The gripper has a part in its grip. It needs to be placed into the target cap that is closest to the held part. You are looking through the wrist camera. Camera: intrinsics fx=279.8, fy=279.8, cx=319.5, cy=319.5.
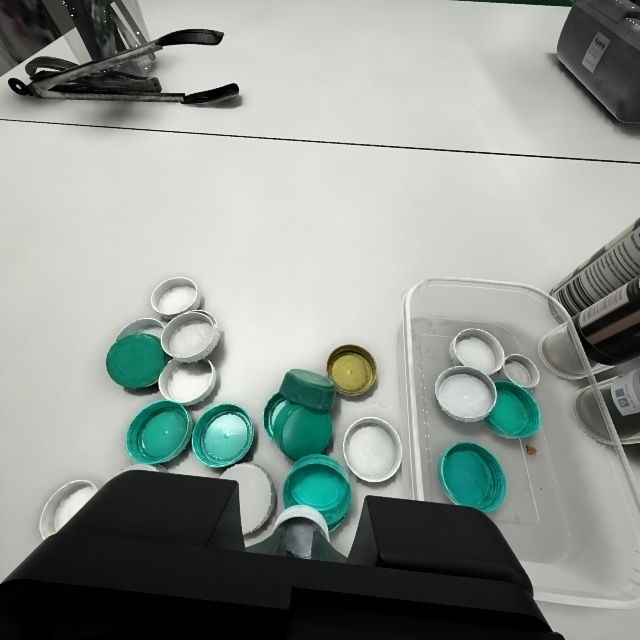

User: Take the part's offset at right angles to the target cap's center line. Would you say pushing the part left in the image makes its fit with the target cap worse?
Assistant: Yes

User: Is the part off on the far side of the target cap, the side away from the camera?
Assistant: No

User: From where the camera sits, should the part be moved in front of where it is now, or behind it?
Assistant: behind

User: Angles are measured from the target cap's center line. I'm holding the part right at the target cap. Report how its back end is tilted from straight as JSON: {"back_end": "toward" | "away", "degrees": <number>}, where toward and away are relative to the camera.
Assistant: {"back_end": "toward", "degrees": 7.5}

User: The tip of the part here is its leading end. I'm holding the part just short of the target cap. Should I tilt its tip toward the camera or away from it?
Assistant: Toward the camera.

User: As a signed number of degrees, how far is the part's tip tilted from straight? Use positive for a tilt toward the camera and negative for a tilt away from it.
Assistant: -7.5°
